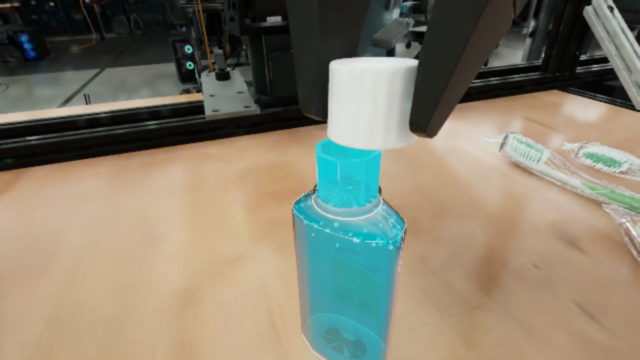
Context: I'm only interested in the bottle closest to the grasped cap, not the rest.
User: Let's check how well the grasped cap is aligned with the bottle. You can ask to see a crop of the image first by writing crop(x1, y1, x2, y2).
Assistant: crop(270, 30, 450, 210)
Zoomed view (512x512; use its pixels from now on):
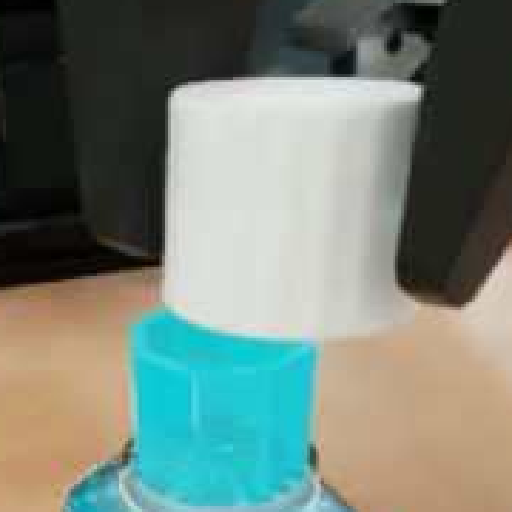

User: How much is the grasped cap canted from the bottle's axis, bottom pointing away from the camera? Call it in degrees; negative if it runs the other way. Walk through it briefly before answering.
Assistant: Bottom at [288, 299]
10 mm back along its center line: [294, 188]
If it were straight, that would be at [294, 191]
The difference has a component of 3.0 px away from the camera
At about 3.32 px/mm, that's 3.0 / 3.32 = 0.9 mm
Its back end leans asin(0.9 / 10) = 5° that way, so its bottom points towards the camera
=> -5
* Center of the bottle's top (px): [220, 335]
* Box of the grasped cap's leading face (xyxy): [162, 265, 418, 342]
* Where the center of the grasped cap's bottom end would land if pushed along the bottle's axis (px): [286, 336]
